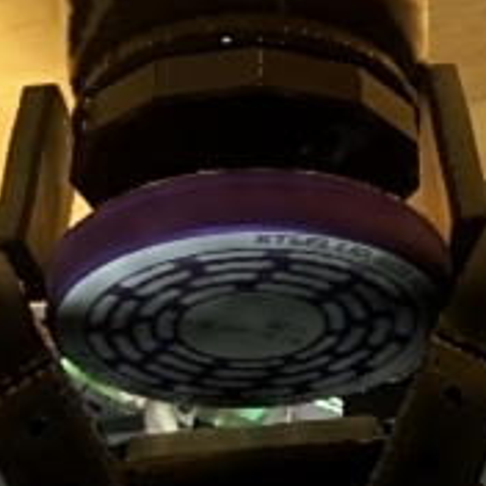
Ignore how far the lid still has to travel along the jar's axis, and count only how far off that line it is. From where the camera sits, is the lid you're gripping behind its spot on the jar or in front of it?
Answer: Behind
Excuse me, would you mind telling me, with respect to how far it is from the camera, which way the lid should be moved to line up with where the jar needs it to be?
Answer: Nearer the camera
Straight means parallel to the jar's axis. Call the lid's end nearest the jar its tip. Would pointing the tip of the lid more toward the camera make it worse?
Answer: No
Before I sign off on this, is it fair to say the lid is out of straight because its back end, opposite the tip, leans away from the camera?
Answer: No
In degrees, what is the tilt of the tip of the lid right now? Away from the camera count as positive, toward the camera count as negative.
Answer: +8°
